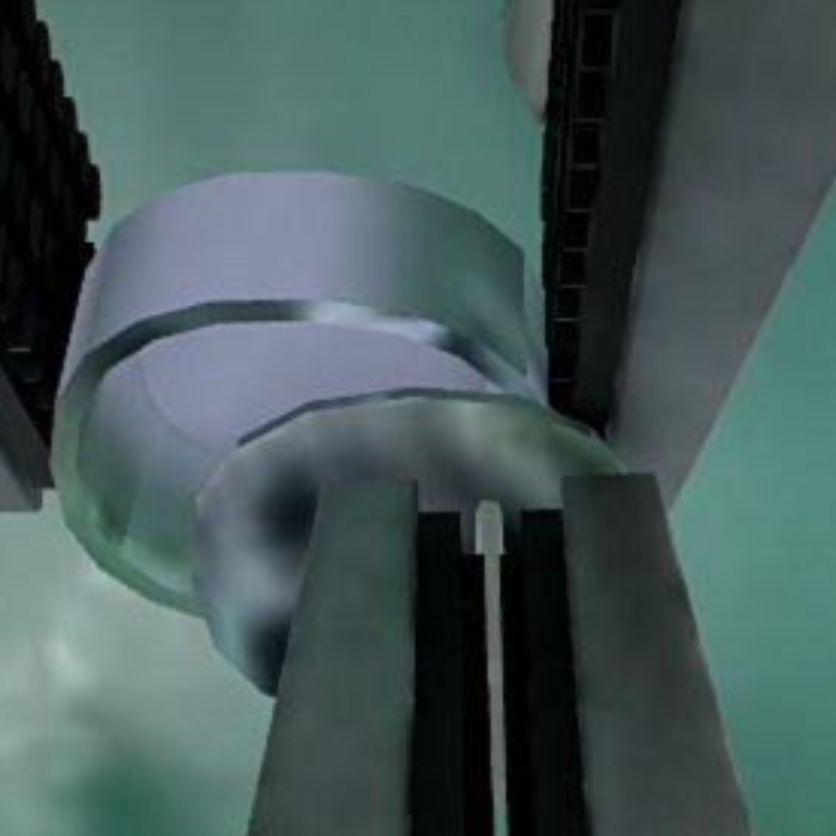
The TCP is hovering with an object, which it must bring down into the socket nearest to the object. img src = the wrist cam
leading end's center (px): [421, 558]
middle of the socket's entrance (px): [307, 474]
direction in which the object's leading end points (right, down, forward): [-0.02, -0.53, 0.84]
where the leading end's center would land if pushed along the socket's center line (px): [423, 506]
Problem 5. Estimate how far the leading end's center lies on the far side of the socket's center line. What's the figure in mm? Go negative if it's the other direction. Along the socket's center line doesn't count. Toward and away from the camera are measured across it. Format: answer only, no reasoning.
1.7
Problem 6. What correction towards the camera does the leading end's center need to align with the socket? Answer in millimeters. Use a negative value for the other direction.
1.7
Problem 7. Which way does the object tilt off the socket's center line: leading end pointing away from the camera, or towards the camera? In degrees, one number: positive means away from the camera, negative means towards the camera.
11
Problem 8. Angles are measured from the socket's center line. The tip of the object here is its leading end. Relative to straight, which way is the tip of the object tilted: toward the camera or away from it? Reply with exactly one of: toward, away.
away
